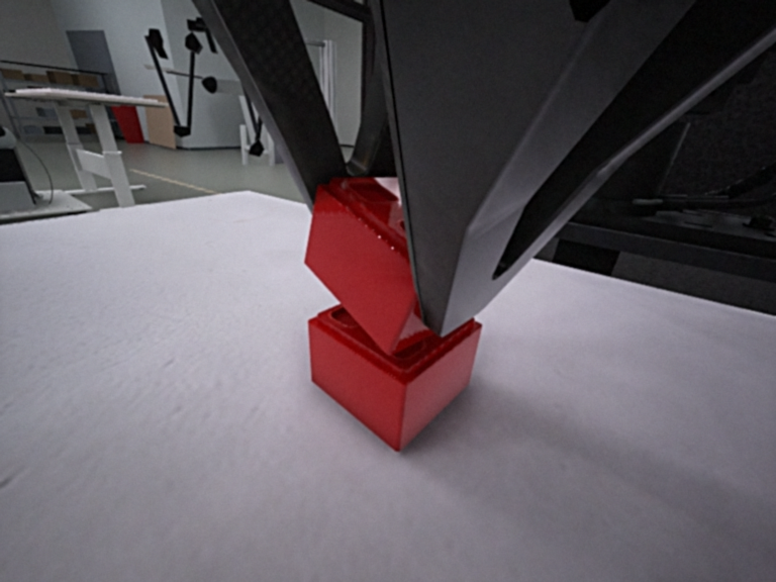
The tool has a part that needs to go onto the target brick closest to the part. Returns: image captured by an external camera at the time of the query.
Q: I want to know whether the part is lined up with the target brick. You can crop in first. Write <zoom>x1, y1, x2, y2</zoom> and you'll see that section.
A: <zoom>260, 170, 580, 490</zoom>
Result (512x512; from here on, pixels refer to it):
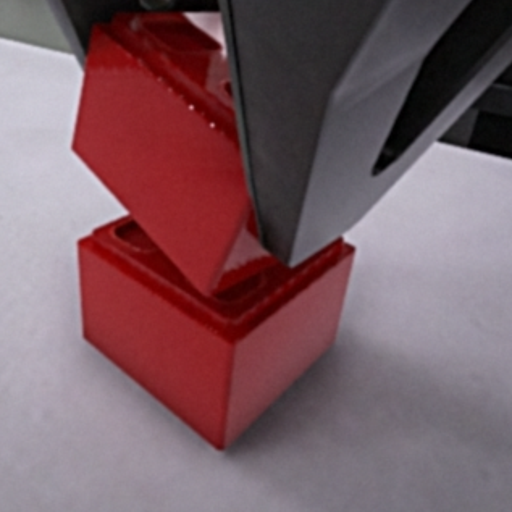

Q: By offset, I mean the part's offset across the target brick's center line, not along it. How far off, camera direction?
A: 1.6 mm too far from the camera.

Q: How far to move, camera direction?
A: 1.6 mm toward the camera.

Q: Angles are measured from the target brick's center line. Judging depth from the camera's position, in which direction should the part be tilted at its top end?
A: Away from the camera's position

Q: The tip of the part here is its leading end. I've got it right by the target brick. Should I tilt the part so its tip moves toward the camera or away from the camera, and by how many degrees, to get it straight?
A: Tip toward the camera, 9°

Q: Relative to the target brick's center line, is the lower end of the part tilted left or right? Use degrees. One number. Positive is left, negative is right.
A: 14

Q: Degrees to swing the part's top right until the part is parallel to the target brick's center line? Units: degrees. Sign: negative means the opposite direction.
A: -14

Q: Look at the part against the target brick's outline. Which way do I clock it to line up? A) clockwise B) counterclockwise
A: B

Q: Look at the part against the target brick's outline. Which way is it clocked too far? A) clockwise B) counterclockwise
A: A
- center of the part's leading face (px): x=213, y=188
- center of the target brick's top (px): x=219, y=233
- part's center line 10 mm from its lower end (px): x=235, y=133
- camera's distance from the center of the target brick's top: 8.0 cm
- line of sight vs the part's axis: 55 degrees
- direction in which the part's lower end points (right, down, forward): [-0.29, 0.76, 0.58]
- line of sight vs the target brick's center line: 58 degrees
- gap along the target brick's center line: 6.7 mm
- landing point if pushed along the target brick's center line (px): x=211, y=227
